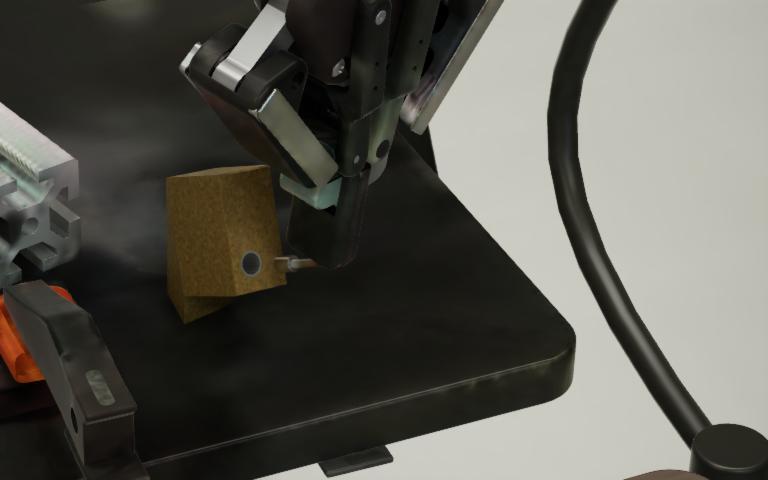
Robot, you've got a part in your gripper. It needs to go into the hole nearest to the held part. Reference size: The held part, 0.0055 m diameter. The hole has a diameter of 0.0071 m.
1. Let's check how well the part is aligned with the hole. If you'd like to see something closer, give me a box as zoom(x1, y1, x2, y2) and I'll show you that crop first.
zoom(240, 220, 350, 330)
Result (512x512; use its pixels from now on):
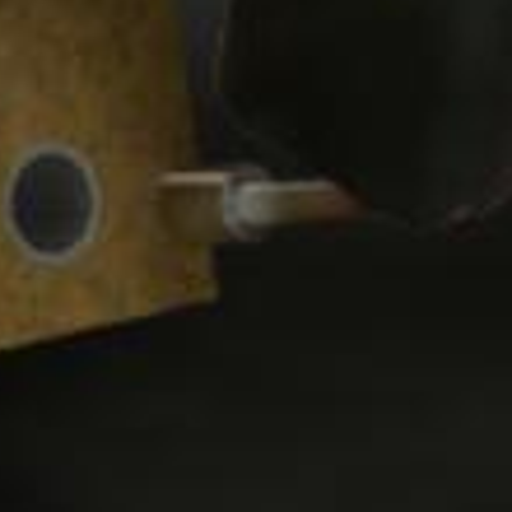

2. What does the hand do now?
Swing the part's tail end 4° towards the camera, pivoting on its leading end. Shift the part 11 mm towards the camera. Then slide it straight in.

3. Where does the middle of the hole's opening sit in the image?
[51, 203]

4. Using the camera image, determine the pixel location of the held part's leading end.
[182, 206]

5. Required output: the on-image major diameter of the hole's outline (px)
102 px

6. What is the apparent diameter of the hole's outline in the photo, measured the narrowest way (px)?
81 px

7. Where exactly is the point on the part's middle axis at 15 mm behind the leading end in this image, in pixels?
[324, 200]

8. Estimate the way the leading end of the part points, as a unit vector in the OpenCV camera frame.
[-0.70, 0.03, 0.72]

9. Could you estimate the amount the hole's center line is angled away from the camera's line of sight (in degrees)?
37°

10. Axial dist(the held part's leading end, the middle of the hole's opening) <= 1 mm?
Yes

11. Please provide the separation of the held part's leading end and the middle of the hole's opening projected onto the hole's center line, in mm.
1 mm

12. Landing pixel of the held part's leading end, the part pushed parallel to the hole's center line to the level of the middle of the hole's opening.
[175, 206]
